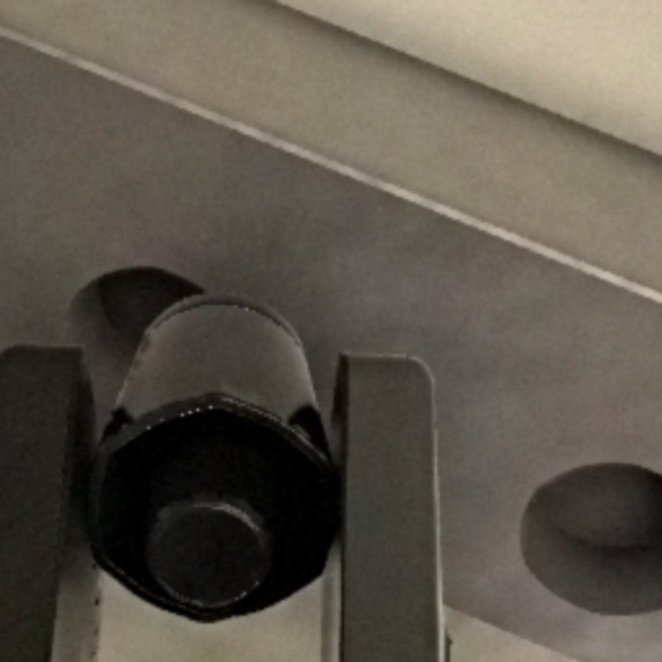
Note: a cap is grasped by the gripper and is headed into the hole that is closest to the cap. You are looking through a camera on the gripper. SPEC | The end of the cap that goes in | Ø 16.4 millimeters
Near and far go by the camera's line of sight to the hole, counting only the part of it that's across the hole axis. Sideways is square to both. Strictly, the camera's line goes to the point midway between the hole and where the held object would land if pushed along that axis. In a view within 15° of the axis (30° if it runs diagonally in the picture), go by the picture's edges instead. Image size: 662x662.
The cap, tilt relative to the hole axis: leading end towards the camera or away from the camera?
away
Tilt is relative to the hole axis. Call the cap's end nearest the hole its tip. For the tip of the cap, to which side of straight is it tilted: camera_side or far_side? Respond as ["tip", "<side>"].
["tip", "far_side"]
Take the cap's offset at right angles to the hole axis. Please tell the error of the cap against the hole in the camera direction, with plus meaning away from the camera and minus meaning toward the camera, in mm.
-9.4 mm
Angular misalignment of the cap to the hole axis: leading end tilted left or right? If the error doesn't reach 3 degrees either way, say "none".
left
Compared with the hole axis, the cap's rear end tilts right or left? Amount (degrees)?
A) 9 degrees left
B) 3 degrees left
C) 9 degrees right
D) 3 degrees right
C
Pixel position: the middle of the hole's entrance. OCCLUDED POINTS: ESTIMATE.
[152, 349]
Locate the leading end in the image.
[221, 369]
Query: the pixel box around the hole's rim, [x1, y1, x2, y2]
[64, 267, 242, 426]
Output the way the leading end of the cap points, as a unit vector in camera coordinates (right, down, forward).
[0.01, -0.33, 0.94]
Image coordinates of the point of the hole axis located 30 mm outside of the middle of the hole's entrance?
[44, 549]
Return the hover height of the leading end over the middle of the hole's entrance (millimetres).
11.2
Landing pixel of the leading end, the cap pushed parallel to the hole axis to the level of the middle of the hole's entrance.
[249, 305]
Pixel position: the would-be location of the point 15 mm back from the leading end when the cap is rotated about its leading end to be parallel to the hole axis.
[174, 472]
